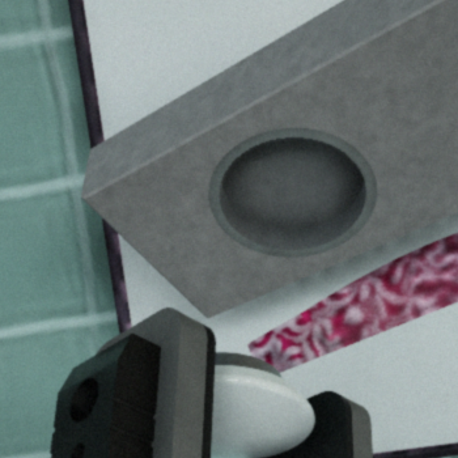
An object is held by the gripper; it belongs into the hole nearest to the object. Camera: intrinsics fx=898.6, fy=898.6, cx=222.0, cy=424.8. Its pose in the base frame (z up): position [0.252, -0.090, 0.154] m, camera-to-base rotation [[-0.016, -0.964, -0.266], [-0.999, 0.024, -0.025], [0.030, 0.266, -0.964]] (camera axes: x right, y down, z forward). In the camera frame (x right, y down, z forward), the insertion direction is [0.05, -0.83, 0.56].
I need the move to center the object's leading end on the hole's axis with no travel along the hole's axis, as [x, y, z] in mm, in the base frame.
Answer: [-8.6, -11.7, -6.2]
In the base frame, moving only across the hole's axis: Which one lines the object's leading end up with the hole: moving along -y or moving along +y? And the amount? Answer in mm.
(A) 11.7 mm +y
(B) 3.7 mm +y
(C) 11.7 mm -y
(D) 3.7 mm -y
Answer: C
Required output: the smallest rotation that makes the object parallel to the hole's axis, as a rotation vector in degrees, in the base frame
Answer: [-1, 8, -1]
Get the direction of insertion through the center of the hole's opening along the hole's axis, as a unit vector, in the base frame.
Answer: [0.65, -0.08, -0.75]
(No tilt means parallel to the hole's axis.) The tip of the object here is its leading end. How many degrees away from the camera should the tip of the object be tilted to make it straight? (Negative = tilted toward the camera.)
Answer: 8.0°
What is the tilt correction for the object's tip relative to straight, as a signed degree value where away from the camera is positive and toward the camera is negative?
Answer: +8.0°
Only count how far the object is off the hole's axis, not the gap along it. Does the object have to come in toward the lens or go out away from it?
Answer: out
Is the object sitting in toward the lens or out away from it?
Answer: in
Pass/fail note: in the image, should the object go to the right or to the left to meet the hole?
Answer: To the right
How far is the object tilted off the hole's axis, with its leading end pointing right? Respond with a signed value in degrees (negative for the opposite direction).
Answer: -1.3
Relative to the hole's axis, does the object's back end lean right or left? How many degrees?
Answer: 1.3 degrees right
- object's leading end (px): (223, 382)
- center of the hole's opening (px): (292, 197)
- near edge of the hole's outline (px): (296, 137)
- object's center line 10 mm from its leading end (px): (222, 437)
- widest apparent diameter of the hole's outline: 147 px
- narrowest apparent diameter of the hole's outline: 112 px
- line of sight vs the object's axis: 61.5 degrees
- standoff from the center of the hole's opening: 56.1 mm
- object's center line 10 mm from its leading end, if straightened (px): (220, 433)
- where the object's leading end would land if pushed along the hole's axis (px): (236, 154)
